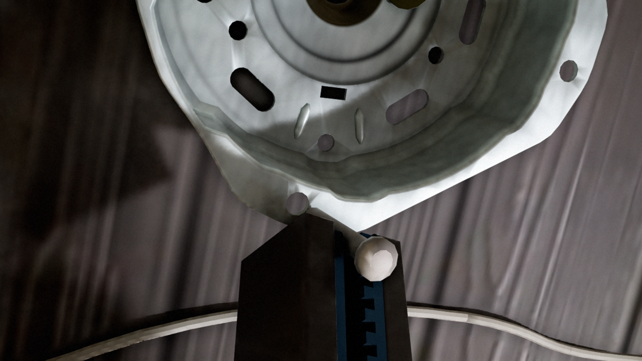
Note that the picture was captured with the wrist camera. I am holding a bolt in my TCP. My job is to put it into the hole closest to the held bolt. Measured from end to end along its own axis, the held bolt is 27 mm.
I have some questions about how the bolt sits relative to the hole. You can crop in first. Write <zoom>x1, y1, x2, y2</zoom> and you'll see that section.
<zoom>270, 180, 390, 300</zoom>
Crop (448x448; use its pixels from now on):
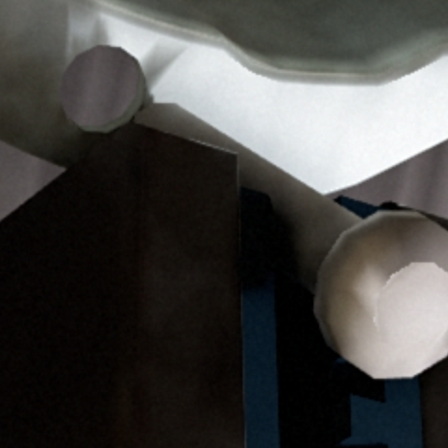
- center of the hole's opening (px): [102, 89]
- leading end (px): [155, 137]
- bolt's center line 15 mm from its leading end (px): [286, 223]
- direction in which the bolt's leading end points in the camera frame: [-0.42, -0.23, 0.88]
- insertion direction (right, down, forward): [-0.34, -0.23, 0.91]
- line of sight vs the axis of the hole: 24°
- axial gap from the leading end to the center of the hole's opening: 1.7 mm
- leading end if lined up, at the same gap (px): [112, 97]
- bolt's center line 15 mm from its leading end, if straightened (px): [259, 226]
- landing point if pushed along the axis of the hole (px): [145, 128]
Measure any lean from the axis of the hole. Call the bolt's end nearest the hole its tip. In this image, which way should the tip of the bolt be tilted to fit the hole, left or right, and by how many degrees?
Right, 5 degrees
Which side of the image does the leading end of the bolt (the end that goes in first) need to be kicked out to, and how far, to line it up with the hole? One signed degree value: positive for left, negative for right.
-5°
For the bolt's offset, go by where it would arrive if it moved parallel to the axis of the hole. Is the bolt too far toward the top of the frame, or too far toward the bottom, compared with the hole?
Too far toward the bottom
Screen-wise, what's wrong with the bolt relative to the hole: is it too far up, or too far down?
It's too far down on the screen.
